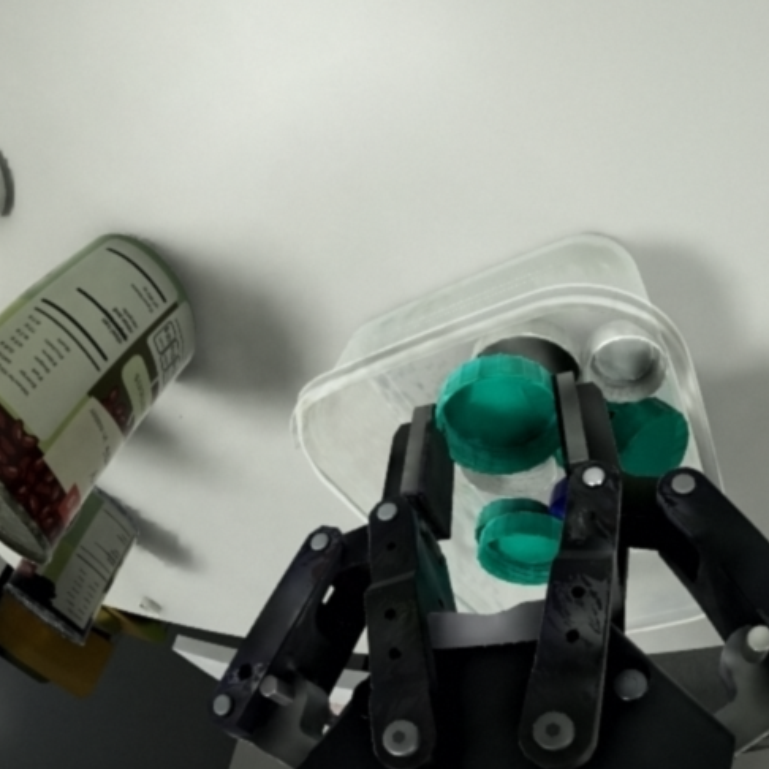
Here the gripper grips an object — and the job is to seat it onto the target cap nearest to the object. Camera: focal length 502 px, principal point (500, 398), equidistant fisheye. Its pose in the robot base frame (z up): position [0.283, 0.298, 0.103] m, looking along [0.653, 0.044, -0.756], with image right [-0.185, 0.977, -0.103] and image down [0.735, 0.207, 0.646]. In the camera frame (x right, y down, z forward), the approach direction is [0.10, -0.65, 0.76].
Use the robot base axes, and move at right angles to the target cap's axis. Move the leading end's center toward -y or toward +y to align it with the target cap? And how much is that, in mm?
7.2 mm +y
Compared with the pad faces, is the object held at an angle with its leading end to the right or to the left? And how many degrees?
0.0°
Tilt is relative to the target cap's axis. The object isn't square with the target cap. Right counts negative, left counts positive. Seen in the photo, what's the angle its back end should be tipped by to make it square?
6.2°
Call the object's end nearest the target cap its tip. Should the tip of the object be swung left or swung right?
It should be swung right.
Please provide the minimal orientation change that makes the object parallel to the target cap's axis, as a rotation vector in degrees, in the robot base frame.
[6, 2, 0]
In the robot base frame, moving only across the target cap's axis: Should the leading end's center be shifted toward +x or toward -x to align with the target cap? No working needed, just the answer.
-x
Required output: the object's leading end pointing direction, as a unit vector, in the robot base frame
[0.04, -0.10, -0.99]
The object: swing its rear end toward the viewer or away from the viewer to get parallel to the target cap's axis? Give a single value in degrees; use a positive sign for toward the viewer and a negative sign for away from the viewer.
-1.6
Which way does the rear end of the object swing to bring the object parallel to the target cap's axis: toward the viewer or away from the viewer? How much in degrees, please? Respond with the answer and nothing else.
1.6° away
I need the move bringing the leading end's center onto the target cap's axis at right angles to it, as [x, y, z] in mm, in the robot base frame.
[-1.4, 7.2, 0.0]
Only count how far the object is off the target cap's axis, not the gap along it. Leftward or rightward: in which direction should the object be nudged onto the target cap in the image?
Rightward
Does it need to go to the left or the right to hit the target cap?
right
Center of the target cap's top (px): (525, 384)
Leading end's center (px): (500, 403)
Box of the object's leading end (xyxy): [438, 351, 562, 448]
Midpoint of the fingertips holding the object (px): (501, 409)
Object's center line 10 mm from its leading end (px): (501, 425)
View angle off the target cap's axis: 38.9°
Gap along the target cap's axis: 10.5 mm
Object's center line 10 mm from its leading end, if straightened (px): (497, 425)
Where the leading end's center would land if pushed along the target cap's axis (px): (504, 383)
